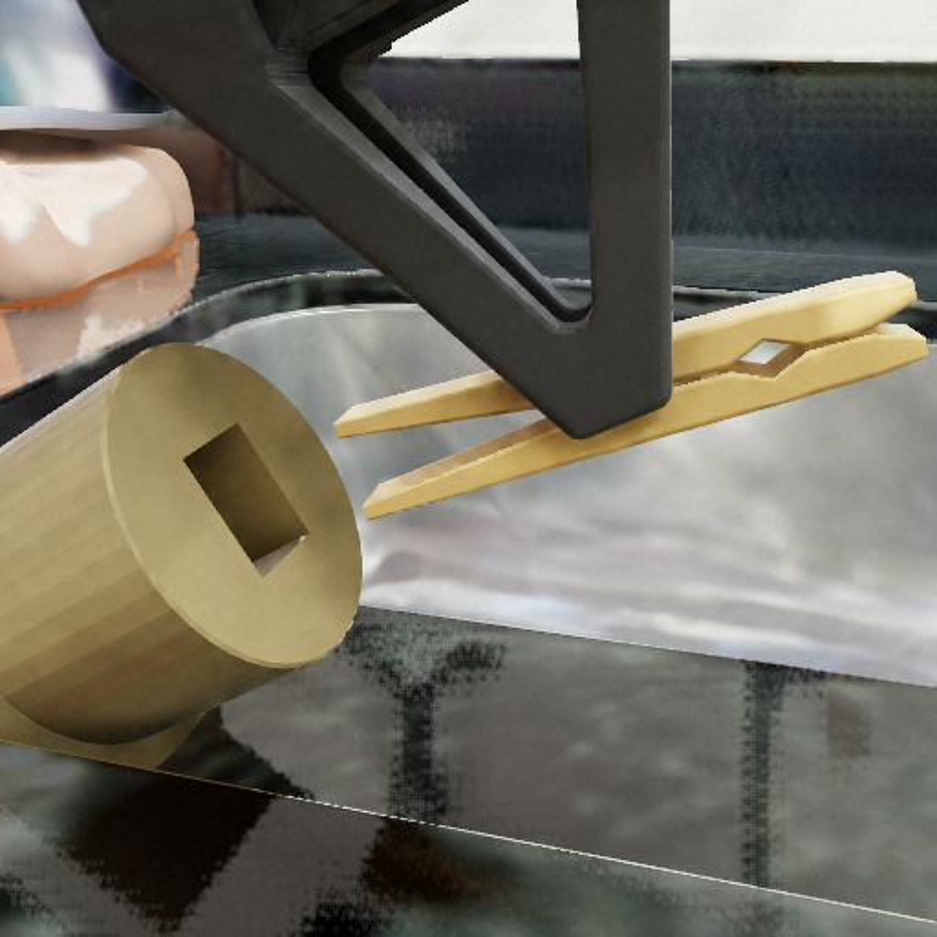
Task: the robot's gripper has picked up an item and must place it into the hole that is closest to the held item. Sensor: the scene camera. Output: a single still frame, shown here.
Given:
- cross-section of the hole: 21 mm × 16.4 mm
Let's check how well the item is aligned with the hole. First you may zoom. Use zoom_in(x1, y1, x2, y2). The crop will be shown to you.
zoom_in(160, 270, 660, 770)
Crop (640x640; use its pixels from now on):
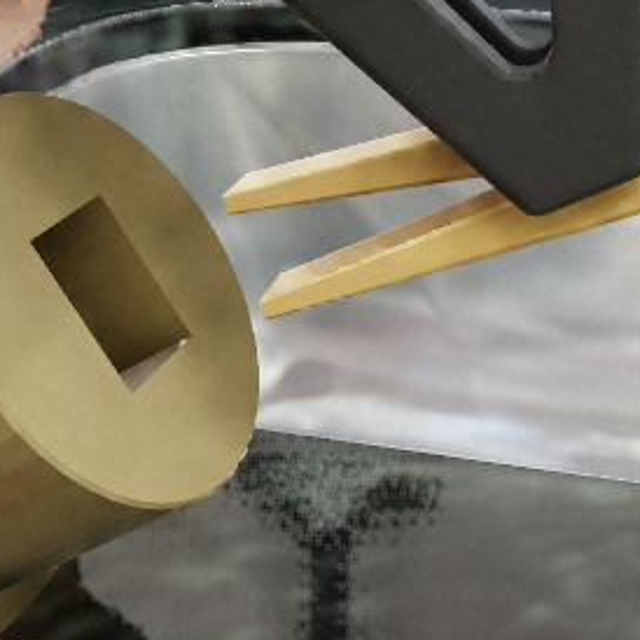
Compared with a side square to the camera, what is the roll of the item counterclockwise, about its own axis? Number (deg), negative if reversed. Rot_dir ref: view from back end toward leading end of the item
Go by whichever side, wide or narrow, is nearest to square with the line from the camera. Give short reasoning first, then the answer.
Across its leading end, its midline runs from (234, 184) to (276, 305)
Square to the camera, that would run from (238, 182) to (272, 308)
So it's rolled about 12° counterclockwise
Answer: 12
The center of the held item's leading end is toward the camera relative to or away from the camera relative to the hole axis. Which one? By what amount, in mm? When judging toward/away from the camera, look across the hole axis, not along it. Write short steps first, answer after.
Leading end at (255, 245), hole at (115, 291)
Gap along the axis ≈ 18.6 mm
Pushed straight in, it lands at (139, 309)
Its miss has a component of 12.2 px away from the camera
Scale that way ≈ 5.0 px/mm
Offset = 12.2 / 5.0 = 2.4 mm
Answer: away, 2.4 mm
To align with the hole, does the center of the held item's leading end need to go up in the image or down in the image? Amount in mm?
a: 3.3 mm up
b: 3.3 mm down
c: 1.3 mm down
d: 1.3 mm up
a
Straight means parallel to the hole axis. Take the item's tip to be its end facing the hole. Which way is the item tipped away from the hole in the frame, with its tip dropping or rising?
rising
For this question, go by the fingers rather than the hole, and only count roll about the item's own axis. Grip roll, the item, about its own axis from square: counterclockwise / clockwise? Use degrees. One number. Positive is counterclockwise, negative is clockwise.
-3
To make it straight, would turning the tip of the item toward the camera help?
No
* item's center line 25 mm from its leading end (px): (462, 189)
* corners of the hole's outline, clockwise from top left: (29, 240), (99, 194), (191, 335), (131, 394)
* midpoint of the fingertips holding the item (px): (594, 179)
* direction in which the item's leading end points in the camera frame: [-0.94, 0.24, 0.23]
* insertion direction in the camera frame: [-0.80, 0.41, 0.43]
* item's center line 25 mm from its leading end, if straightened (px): (432, 148)
